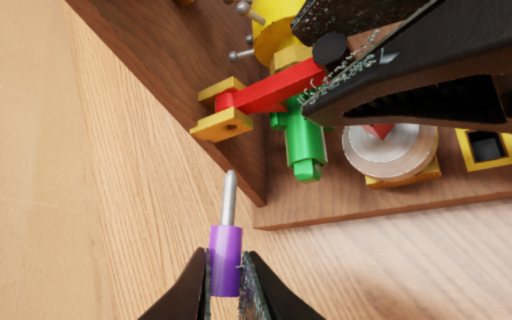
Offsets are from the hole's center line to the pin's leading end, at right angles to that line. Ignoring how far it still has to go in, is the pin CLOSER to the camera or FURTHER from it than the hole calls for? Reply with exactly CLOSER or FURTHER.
CLOSER
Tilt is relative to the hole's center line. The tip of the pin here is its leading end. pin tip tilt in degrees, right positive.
6
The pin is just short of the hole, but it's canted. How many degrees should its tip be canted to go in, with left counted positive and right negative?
+6°
